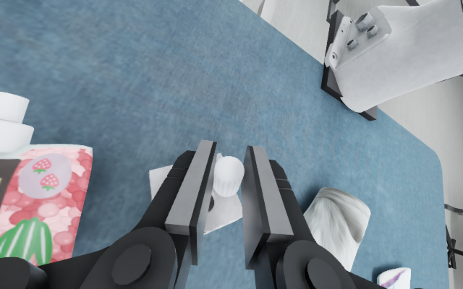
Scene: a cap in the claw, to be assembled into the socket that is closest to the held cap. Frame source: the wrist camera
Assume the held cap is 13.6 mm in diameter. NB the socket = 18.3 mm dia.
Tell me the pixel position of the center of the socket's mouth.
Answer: x=201, y=199
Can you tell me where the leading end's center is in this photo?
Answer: x=226, y=185
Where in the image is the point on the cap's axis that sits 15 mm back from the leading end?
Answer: x=228, y=171
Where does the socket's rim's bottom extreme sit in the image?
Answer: x=199, y=215
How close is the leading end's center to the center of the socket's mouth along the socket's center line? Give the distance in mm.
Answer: Can't tell exactly from nearly end-on: probably 16 to 27 mm. A side view would settle it.
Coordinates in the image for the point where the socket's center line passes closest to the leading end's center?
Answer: x=201, y=188
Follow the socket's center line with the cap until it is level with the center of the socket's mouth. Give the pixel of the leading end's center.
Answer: x=221, y=196
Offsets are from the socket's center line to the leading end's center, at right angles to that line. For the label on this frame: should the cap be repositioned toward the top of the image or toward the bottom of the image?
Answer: Bottom
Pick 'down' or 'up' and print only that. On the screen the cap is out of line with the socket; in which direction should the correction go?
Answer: down
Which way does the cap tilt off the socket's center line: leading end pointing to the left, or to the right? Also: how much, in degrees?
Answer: Right, 3 degrees
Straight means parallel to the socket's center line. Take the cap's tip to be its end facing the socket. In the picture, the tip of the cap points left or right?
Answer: right
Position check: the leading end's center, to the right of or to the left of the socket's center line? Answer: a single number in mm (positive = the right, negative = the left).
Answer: 12.9
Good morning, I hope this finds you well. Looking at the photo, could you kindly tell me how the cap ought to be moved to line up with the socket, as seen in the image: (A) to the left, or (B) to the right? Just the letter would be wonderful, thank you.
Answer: A
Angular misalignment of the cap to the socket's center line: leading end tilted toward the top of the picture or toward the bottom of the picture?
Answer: Down
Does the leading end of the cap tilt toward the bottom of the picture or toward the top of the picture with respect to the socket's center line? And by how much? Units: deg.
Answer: Down, 6 degrees
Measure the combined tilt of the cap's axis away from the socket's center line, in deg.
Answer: 7 degrees
